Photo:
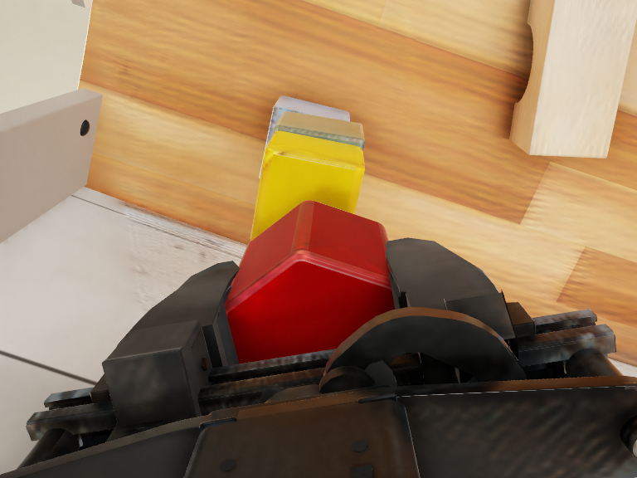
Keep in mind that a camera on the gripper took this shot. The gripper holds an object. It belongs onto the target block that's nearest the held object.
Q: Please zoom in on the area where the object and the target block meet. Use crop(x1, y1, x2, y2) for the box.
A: crop(230, 50, 560, 380)
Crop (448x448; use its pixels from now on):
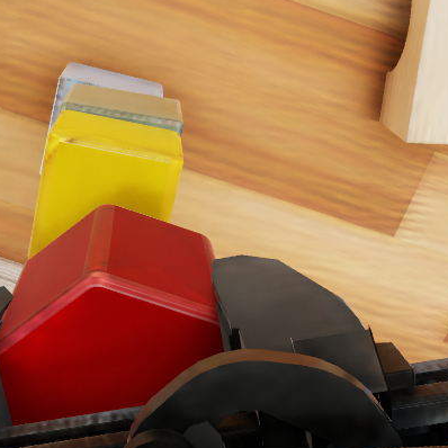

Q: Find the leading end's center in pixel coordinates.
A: x=124, y=303

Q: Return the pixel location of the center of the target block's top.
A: x=102, y=213

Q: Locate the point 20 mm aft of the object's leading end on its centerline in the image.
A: x=122, y=345

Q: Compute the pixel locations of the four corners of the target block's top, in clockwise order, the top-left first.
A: x=48, y=133, x=183, y=160, x=153, y=289, x=26, y=264

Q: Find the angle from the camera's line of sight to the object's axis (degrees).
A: 22

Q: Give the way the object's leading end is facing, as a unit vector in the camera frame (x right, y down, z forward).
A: [0.03, -0.32, 0.95]

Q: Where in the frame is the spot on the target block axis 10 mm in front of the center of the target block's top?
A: x=99, y=229

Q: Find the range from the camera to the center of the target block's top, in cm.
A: 17.4 cm

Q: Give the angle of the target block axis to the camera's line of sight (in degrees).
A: 19

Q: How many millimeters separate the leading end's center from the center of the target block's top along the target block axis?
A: 17 mm

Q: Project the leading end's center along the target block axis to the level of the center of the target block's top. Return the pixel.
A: x=127, y=270

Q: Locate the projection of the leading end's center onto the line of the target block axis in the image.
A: x=97, y=241

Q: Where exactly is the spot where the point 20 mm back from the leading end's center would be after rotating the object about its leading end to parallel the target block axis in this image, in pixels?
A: x=120, y=350

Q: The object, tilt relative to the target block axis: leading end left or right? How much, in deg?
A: 1° left

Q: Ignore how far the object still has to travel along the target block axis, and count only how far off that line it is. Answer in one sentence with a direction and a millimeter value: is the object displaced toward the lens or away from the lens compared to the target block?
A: It is displaced 12 mm away from the lens.

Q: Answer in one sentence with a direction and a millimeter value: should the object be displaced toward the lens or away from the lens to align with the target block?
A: It should be displaced 12 mm toward the lens.

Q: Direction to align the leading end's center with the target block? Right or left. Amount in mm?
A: 7 mm left

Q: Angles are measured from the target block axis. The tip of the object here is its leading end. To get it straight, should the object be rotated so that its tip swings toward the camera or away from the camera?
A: Toward the camera

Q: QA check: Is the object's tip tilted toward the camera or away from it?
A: The tip is tilted 3° away from the camera.
